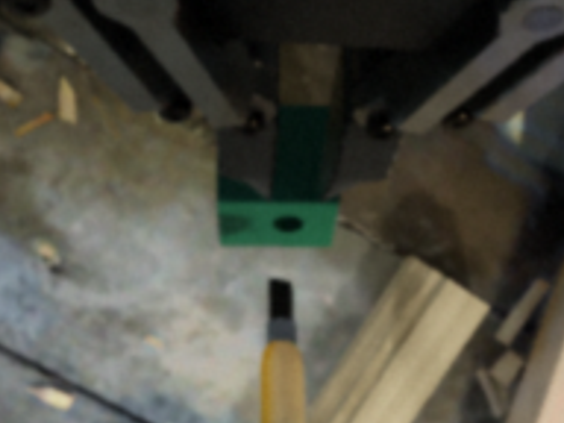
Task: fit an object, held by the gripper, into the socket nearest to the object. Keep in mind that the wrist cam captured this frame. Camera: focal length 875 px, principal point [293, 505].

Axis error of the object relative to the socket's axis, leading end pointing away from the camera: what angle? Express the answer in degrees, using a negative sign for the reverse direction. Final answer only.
0
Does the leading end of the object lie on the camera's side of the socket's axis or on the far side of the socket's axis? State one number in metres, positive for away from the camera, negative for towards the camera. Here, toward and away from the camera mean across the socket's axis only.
-0.0024
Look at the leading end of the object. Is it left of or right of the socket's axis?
left
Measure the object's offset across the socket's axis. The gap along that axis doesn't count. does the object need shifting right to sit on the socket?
yes
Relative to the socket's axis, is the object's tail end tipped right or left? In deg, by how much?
0 deg
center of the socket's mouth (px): [288, 224]
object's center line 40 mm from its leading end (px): [282, 412]
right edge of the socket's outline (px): [304, 224]
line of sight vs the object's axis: 64 deg
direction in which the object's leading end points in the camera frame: [-0.02, -0.98, 0.19]
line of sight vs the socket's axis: 61 deg
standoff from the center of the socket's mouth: 0.0184 m
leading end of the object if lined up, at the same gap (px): [289, 282]
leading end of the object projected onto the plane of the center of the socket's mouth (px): [279, 220]
